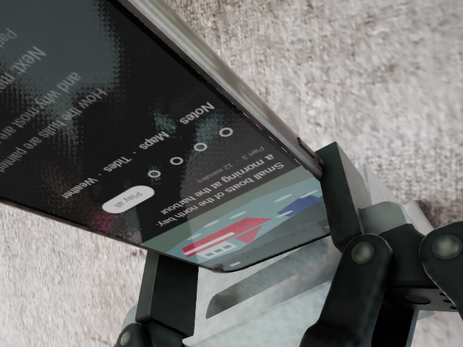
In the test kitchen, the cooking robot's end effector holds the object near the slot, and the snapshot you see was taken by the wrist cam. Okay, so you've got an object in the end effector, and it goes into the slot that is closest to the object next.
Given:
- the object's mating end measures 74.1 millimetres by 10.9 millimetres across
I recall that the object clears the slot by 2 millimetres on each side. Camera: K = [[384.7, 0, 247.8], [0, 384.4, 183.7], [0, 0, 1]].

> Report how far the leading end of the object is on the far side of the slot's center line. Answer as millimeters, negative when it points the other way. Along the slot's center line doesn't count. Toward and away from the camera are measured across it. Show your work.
Leading end at [291, 241], slot at [261, 280]
Gap along the axis ≈ 7.8 mm
Pushed straight in, it lands at [302, 252]
Its miss has a component of 13.3 px nearer to the camera
Scale that way ≈ 1.14 px/mm
Offset = 13.3 / 1.14 = 11.7 mm
=> -11.7

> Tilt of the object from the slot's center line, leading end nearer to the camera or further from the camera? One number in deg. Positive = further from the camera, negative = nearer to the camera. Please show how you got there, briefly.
If it were straight, the object would be seen about 60° from end-on
It's seen about 32° from end-on
Its tail end leans 60 - 32 = 28° nearer to the camera, so its leading end points further from the camera
=> 28

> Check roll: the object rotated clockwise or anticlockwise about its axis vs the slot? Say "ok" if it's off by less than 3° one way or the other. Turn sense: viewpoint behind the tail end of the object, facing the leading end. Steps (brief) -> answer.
Across its leading end, its midline runs from [235, 264] to [355, 215]
Matched to the slot, that would run from [235, 264] to [355, 215]
So it's rolled about 0°
=> ok

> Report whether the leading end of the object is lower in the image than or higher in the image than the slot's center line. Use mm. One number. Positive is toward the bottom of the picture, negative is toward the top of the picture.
-22.0
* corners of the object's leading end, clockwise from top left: [234, 254], [352, 205], [359, 226], [236, 273]
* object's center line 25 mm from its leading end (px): [261, 225]
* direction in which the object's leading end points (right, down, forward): [0.56, 0.37, 0.74]
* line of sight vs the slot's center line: 60°
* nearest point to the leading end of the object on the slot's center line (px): [250, 270]
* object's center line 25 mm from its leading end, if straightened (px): [252, 206]
